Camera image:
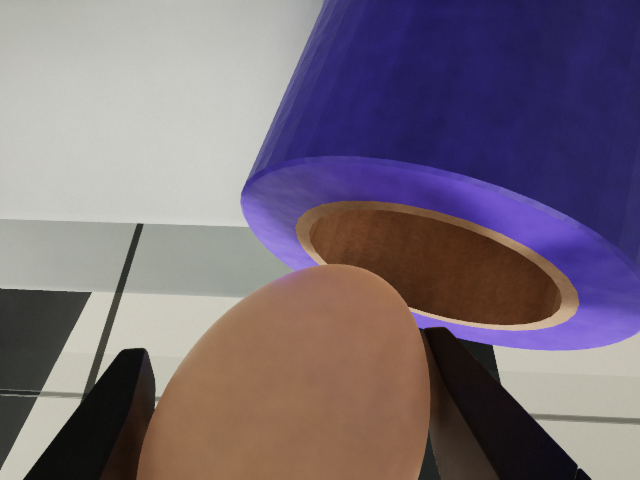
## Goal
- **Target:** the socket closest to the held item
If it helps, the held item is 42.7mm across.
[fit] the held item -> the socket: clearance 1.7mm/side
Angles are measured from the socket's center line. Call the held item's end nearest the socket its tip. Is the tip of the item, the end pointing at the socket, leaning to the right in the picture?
Yes
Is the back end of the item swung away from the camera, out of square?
No
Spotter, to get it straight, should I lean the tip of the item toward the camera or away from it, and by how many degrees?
Toward the camera, 8°
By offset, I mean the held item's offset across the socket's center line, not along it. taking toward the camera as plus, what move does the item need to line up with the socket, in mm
+2.1 mm
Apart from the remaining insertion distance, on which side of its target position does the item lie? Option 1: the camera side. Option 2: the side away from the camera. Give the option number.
2
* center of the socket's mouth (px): (428, 273)
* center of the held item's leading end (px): (370, 279)
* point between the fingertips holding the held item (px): (279, 357)
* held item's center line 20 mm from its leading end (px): (321, 372)
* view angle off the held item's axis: 64°
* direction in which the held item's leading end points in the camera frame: [0.45, -0.77, 0.45]
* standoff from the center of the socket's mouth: 3.8 mm
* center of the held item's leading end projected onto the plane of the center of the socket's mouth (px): (376, 261)
